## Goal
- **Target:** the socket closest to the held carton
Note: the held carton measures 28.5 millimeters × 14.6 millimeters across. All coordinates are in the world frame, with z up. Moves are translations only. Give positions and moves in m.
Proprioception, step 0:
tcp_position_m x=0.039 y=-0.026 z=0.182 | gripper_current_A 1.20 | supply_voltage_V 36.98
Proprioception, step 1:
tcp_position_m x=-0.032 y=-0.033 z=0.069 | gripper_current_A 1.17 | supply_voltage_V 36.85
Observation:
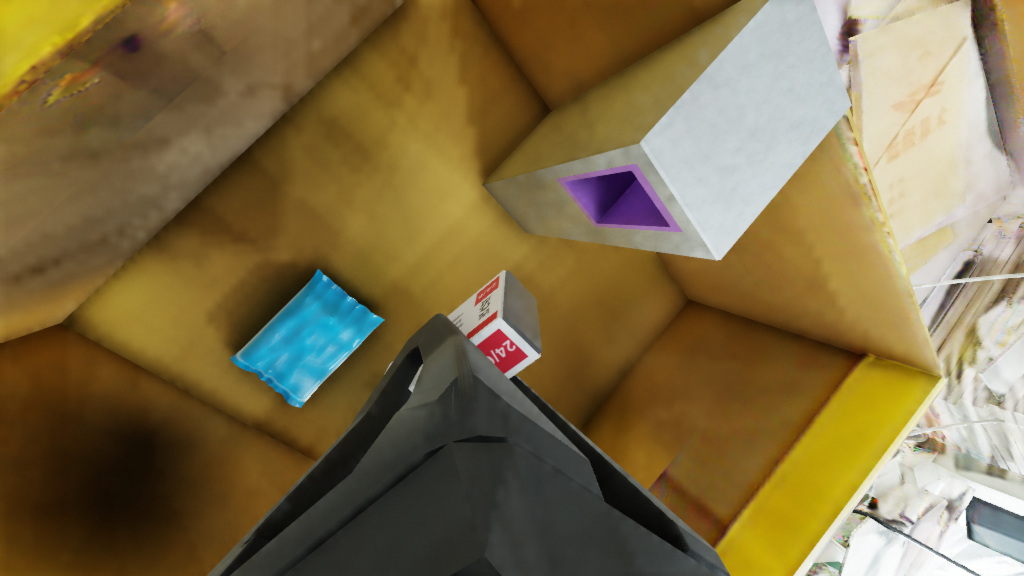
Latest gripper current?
1.17 A
